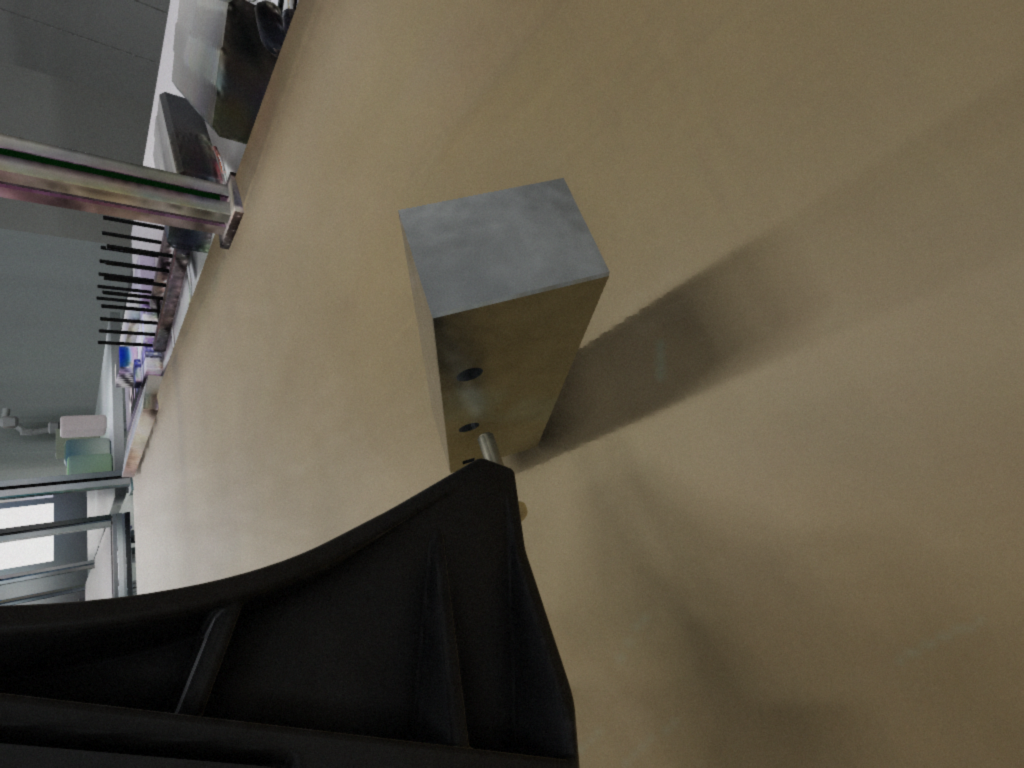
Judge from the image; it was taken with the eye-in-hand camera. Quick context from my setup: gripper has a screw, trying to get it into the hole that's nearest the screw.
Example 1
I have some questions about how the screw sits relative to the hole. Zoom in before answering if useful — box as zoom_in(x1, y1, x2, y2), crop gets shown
zoom_in(430, 390, 530, 490)
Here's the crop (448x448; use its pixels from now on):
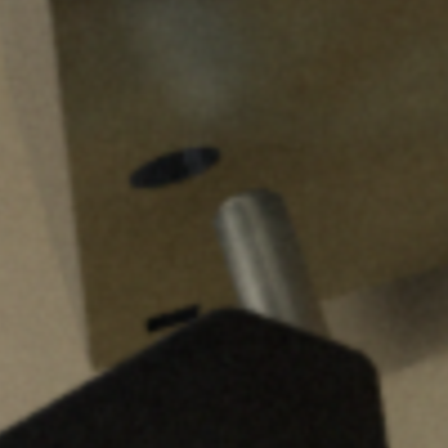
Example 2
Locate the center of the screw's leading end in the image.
x=246, y=204
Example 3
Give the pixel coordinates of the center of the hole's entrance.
x=174, y=167
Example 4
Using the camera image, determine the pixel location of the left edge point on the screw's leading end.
x=210, y=216
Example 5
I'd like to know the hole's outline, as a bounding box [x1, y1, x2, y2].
[128, 146, 220, 188]
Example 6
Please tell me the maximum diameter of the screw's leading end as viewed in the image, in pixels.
75 px
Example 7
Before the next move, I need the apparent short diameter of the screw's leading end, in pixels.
34 px
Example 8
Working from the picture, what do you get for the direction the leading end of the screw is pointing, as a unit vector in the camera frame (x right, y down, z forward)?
[-0.32, -0.79, 0.52]
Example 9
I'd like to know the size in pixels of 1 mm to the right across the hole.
14.1
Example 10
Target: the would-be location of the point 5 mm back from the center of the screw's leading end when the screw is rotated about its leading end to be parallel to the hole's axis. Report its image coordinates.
x=267, y=270
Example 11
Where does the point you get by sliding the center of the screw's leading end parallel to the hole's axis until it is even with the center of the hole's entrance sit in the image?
x=227, y=147
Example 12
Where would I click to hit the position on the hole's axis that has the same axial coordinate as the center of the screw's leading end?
x=193, y=225
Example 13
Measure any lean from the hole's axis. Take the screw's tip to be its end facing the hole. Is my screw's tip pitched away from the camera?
Yes.
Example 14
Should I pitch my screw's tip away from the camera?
No.
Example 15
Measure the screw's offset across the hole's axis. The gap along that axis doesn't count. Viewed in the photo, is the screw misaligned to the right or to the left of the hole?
Right
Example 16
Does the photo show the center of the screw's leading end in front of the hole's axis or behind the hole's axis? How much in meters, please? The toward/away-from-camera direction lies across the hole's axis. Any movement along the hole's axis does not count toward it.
In front, 0.0006 m
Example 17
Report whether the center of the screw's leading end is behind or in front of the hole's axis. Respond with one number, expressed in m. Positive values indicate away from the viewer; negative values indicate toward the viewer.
-0.0006
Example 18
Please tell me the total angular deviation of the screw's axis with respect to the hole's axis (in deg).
10.1 deg
